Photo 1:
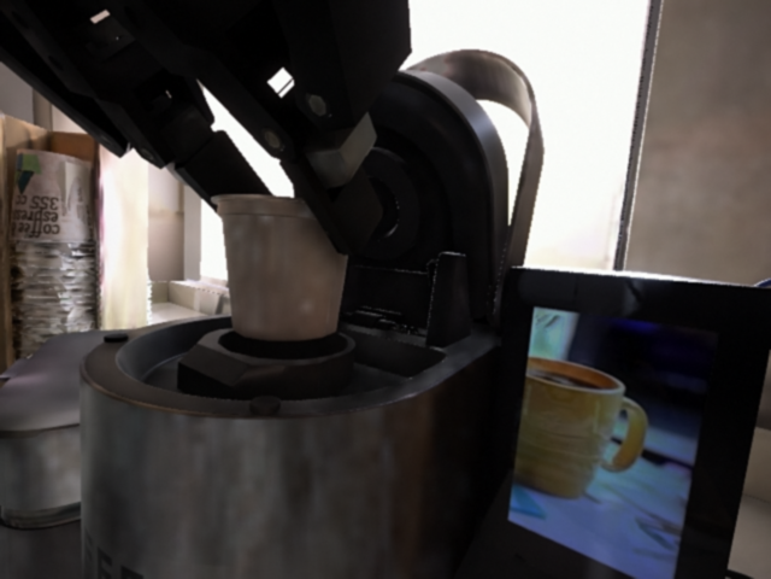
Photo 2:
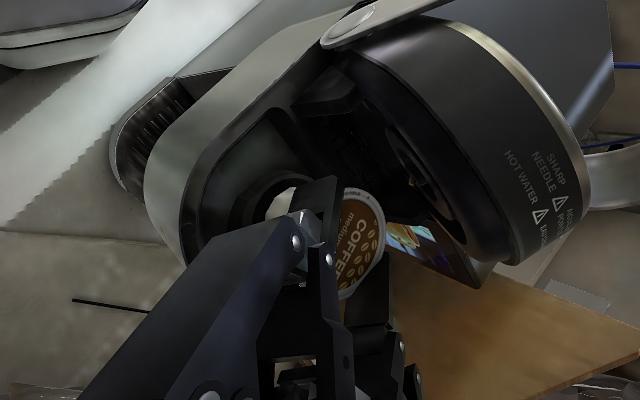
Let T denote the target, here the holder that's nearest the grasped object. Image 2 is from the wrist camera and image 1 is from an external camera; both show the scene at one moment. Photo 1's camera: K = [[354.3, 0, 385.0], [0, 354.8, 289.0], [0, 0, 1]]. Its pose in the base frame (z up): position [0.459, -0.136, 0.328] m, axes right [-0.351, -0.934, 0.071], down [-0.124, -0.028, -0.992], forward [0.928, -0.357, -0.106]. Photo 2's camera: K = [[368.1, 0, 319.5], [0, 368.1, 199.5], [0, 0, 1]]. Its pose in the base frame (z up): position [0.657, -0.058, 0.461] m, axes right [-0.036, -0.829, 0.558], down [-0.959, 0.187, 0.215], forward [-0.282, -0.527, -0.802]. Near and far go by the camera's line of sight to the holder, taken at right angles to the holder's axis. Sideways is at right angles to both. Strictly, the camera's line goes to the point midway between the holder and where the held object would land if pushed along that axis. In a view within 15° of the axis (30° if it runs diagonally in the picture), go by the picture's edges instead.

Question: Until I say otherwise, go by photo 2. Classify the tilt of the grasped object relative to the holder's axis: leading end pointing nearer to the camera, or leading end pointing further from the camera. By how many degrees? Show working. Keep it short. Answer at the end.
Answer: If it were straight, the grasped object would be seen about 34° from end-on
It's seen about 34° from end-on
Its rear end leans 34 - 34 = 0°
Answer: 0 degrees
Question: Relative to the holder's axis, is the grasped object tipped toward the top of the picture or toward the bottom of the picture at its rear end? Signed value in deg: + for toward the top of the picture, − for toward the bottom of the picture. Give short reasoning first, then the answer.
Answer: Leading end at (294, 220)
30 mm back along its center line: (325, 236)
If it were straight, that would be at (326, 236)
The difference has a component of 0.3 px toward the top of the picture
At about 2.13 px/mm, that's 0.3 / 2.13 = 0.1 mm
Its rear end leans asin(0.1 / 30) = 0° that way
Answer: 0
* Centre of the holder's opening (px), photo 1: (286, 340)
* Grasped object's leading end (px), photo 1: (286, 329)
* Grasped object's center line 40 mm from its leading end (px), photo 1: (290, 219)
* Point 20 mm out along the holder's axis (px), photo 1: (288, 286)
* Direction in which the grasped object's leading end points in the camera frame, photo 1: [-0.06, 0.99, 0.10]
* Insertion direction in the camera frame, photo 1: [-0.07, 0.99, 0.11]
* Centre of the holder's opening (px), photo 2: (290, 219)
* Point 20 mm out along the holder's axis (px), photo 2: (310, 229)
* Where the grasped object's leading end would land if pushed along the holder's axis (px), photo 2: (290, 218)
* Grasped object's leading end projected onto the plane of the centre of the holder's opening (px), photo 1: (286, 340)
